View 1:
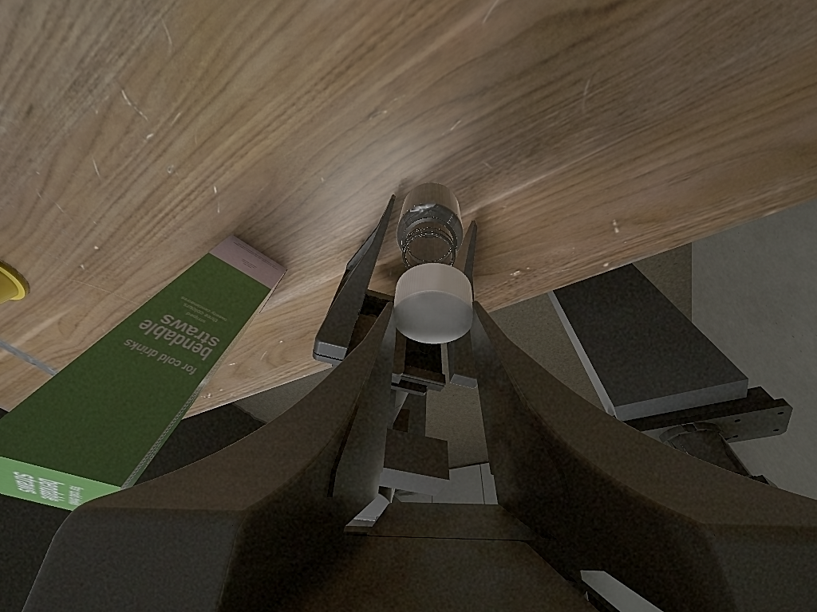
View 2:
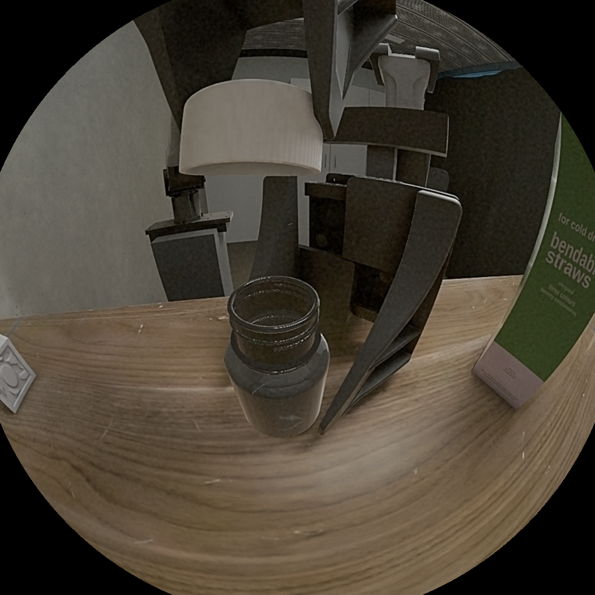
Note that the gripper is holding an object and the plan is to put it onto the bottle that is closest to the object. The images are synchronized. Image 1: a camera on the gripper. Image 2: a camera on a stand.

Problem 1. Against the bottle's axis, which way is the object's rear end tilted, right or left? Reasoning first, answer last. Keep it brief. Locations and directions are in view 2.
Leading end at (249, 170)
10 mm back along its center line: (252, 135)
If it were straight, that would be at (248, 134)
The difference has a component of 3.0 px right
At about 3.82 px/mm, that's 3.0 / 3.82 = 0.8 mm
Its rear end leans asin(0.8 / 10) = 5° that way, so its leading end points left
So: right
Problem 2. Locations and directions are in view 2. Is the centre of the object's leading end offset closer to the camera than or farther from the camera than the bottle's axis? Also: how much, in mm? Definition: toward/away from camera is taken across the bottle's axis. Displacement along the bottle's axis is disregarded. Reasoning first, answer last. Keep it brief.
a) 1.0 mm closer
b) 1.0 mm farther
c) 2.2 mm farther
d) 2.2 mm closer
View 2: leading end at (249, 170), bottle at (272, 297)
View 1: leading end at (433, 292), bottle at (428, 257)
Let g be the gap along the axis, d the offset away from view 2's camera, and s the offset to the right in view 2
s ≈ -4.8 mm
In view 2 it looks 34.1 mm out along the axis: 0.82 g + 0.57 d + 0.02 s = 34.1
In view 1 it looks 3.1 mm across the axis (right is positive): 0.48 d - 0.87 s = 3.1
Solving: g = 43.3 mm, d = -2.2 mm
So: d
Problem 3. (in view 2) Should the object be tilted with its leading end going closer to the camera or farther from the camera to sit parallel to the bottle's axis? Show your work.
If it were straight, the object would be seen about 88° from end-on
It's seen about 96° from end-on
Its rear end leans 96 - 88 = 8° farther from the camera, so its leading end points closer to the camera
So: farther
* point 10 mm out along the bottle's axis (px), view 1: (428, 265)
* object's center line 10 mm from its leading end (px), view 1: (433, 306)
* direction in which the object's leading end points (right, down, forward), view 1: [0.07, -0.73, 0.68]
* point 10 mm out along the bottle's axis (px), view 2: (271, 273)
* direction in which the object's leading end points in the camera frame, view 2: [-0.07, 0.89, 0.44]
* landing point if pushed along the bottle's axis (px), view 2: (259, 302)
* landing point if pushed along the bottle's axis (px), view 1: (433, 251)
